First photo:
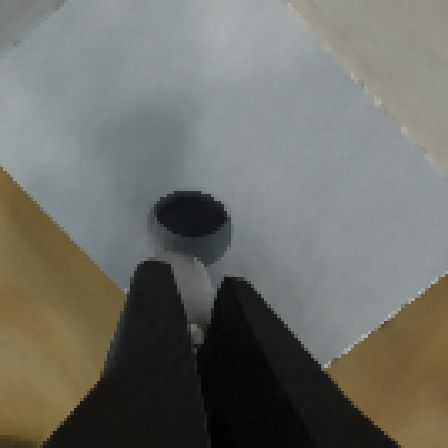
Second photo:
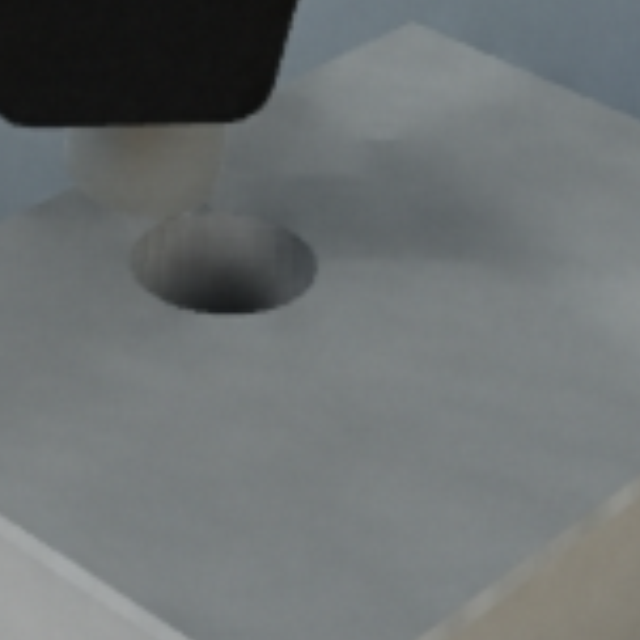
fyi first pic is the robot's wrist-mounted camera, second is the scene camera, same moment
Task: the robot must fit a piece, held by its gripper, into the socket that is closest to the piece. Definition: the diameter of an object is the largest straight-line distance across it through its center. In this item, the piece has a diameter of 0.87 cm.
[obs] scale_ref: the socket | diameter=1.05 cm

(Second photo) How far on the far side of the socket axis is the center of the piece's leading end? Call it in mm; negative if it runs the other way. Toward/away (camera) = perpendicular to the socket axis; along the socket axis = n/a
1
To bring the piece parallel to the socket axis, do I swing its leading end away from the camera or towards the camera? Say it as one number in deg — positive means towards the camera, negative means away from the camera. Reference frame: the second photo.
11
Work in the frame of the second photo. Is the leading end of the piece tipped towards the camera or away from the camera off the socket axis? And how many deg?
away, 11 deg
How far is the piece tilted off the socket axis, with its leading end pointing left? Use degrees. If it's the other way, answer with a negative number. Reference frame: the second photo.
8
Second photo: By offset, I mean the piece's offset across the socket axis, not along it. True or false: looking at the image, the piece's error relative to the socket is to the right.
False
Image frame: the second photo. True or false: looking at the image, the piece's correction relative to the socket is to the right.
True
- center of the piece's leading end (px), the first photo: (172, 286)
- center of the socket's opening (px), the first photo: (188, 230)
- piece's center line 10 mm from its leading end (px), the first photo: (185, 319)
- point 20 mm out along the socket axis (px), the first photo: (180, 313)
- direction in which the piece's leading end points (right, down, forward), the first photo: [-0.14, -0.08, 0.99]
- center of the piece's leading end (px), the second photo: (142, 163)
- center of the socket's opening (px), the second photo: (223, 262)
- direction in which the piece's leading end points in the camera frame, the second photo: [-0.18, 0.80, 0.57]
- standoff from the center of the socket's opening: 5 mm
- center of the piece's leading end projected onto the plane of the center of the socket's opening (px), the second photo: (139, 247)
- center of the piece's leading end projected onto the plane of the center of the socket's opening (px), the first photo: (175, 265)
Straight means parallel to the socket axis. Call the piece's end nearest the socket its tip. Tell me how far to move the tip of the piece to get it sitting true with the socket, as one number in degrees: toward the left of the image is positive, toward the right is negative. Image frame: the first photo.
-11°
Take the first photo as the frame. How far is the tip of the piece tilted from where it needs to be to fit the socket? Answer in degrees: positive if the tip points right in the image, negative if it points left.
-11°
